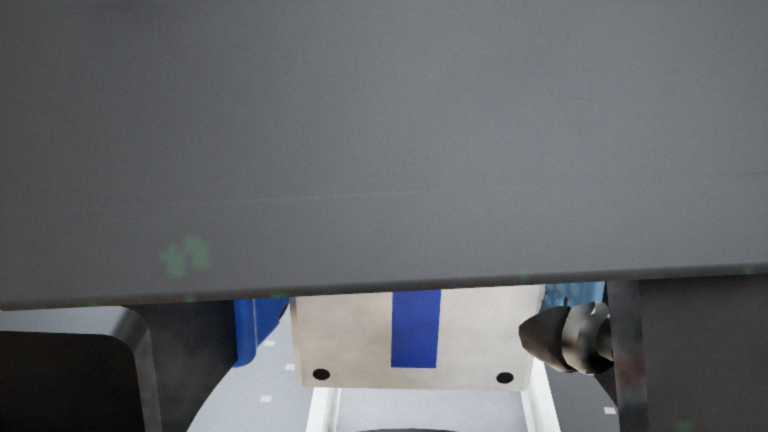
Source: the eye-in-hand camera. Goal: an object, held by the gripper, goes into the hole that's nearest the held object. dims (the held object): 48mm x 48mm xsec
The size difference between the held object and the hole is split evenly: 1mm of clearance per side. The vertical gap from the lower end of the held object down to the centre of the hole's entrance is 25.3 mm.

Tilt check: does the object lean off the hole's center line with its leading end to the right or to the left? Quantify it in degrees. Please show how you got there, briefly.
Leading end at (411, 311)
10 mm back along its center line: (412, 278)
If it were straight, that would be at (412, 272)
The difference has a component of 0.4 px to the right
At about 4.52 px/mm, that's 0.4 / 4.52 = 0.1 mm
Its top leans asin(0.1 / 10) = 1° that way, so its leading end points to the left
Answer: 1° left
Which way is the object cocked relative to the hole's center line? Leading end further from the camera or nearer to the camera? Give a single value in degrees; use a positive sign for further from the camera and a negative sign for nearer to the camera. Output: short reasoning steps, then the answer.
Leading end at (411, 311)
10 mm back along its center line: (412, 278)
If it were straight, that would be at (412, 272)
The difference has a component of 5.4 px nearer to the camera
At about 2.06 px/mm, that's 5.4 / 2.06 = 2.6 mm
Its top leans asin(2.6 / 10) = 15° that way, so its leading end points further from the camera
Answer: 15
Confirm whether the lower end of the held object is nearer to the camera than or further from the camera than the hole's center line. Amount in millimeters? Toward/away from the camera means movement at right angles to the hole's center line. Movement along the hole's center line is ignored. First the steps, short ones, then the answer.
Leading end at (411, 311), hole at (432, 378)
Gap along the axis ≈ 25.3 mm
Pushed straight in, it lands at (408, 404)
Its miss has a component of 26.7 px nearer to the camera
Scale that way ≈ 2.36 px/mm
Offset = 26.7 / 2.36 = 11.3 mm
Answer: 11.3 mm nearer
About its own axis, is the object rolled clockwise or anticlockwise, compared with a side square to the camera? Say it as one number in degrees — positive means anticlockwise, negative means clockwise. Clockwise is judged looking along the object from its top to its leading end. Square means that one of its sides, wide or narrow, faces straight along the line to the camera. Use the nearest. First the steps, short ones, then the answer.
Across its leading end, its midline runs from (305, 309) to (517, 313)
Square to the camera, that would run from (306, 306) to (517, 316)
So it's rolled about 2° anticlockwise
Answer: 2
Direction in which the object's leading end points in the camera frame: [-0.01, 0.78, 0.62]
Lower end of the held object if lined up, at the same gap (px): (436, 289)
